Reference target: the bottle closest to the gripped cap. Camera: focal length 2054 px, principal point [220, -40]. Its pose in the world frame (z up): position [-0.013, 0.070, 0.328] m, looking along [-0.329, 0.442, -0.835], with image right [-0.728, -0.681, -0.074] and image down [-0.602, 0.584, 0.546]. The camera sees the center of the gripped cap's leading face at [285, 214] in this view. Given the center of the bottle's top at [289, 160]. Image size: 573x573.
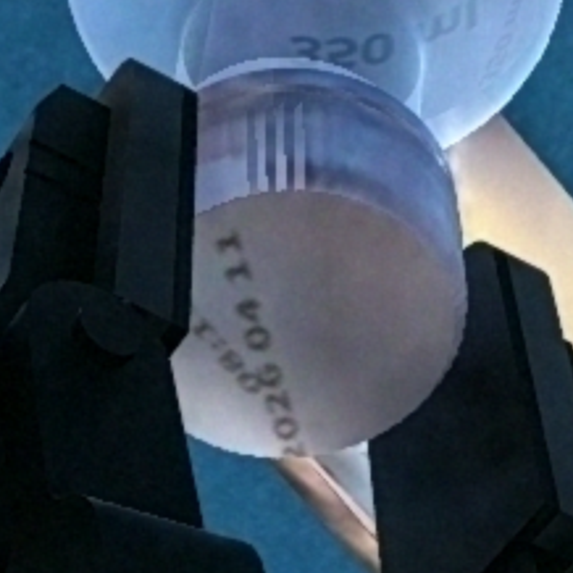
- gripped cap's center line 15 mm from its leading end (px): [293, 309]
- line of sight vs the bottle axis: 39°
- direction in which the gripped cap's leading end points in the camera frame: [-0.02, -0.46, 0.89]
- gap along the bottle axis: 5.8 mm
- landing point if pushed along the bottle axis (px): [288, 176]
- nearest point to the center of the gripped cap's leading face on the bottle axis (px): [286, 198]

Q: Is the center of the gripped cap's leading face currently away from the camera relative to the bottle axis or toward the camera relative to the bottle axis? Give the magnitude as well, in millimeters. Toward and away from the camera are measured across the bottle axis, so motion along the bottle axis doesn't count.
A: away, 2.0 mm

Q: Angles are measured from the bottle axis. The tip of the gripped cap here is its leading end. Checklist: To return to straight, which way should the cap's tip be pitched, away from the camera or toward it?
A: The tip should be pitched 6° toward the camera.

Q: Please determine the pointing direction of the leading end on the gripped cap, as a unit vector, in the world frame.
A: [0.00, 0.14, -0.99]

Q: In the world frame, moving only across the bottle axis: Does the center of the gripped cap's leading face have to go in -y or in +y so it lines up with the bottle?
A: -y

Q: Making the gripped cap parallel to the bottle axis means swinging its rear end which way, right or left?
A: left

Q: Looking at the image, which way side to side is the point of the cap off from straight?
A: Left

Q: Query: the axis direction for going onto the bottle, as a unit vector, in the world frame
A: [0.00, 0.00, -1.00]
